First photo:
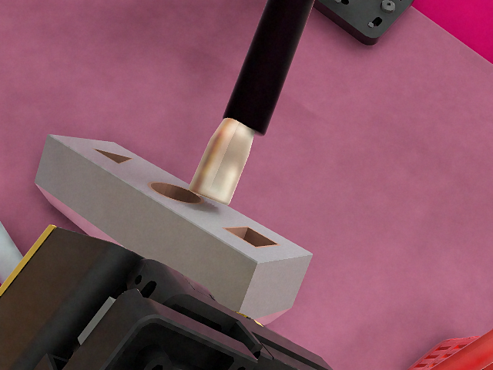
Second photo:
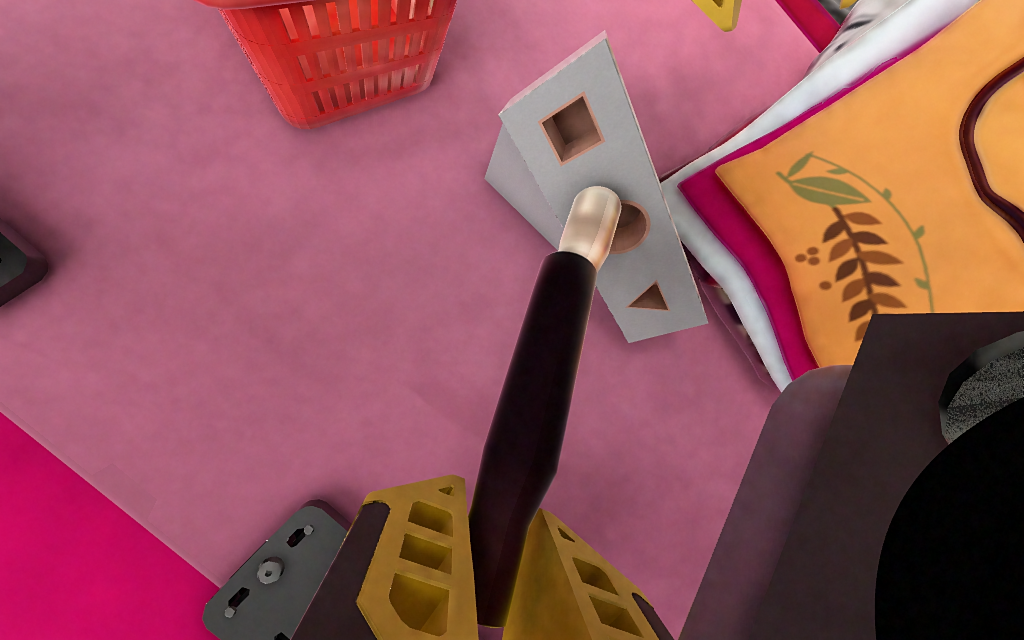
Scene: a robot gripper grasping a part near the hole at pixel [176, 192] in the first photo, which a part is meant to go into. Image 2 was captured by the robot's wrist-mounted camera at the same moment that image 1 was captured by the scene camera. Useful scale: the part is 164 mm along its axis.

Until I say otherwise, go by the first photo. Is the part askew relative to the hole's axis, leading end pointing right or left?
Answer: left
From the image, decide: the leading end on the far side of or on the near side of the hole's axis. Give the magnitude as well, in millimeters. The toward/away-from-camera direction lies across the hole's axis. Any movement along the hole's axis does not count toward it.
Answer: near side, 9.7 mm
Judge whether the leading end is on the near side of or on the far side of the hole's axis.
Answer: near side
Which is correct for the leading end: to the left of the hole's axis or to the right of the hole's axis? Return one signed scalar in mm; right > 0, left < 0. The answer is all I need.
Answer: 17.0
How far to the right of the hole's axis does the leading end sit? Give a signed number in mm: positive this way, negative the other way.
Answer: 17.0
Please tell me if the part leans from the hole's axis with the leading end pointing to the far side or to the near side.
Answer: near side
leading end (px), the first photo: [207, 198]
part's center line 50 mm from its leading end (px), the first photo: [241, 110]
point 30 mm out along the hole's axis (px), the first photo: [193, 140]
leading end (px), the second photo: [597, 205]
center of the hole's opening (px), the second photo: [617, 228]
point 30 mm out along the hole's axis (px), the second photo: [619, 261]
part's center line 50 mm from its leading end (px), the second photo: [578, 281]
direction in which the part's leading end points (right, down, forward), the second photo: [0.29, -0.81, 0.51]
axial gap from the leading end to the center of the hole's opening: 4.9 mm
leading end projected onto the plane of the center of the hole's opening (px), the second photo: [597, 200]
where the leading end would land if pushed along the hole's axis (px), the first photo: [205, 207]
